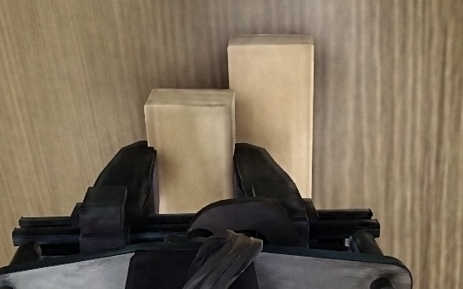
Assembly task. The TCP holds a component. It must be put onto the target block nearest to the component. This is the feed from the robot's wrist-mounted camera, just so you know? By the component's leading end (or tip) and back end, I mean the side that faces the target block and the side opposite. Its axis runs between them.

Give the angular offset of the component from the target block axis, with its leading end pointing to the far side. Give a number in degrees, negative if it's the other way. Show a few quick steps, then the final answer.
If it were straight, the component would be seen about 31° from end-on
It's seen about 32° from end-on
Its back end leans 32 - 31 = 1° to the far side, so its leading end points to the near side
So: -1

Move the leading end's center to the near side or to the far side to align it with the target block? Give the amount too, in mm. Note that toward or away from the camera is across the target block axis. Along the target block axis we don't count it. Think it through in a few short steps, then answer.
Leading end at (196, 161), target block at (271, 160)
Gap along the axis ≈ 6.2 mm
Pushed straight on, it lands at (199, 153)
Its miss has a component of 4.9 px to the far side
Scale that way ≈ 2.3 px/mm
Offset = 4.9 / 2.3 = 2.1 mm
So: 2.1 mm to the near side

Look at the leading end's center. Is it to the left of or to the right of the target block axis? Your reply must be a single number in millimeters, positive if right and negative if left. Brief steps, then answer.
Leading end at (196, 161), target block at (271, 160)
Gap along the axis ≈ 6.2 mm
Pushed straight on, it lands at (199, 153)
Its miss has a component of 72.7 px left
Scale that way ≈ 2.65 px/mm
Offset = 72.7 / 2.65 = 27.4 mm
So: -27.4

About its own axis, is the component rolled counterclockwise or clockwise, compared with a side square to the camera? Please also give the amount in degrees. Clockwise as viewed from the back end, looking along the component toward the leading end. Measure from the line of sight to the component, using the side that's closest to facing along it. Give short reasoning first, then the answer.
Across its leading end, its midline runs from (158, 160) to (236, 162)
Square to the camera, that would run from (159, 152) to (235, 171)
So it's rolled about 14° counterclockwise
So: 14° counterclockwise
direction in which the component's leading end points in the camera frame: [0.18, -0.39, 0.90]
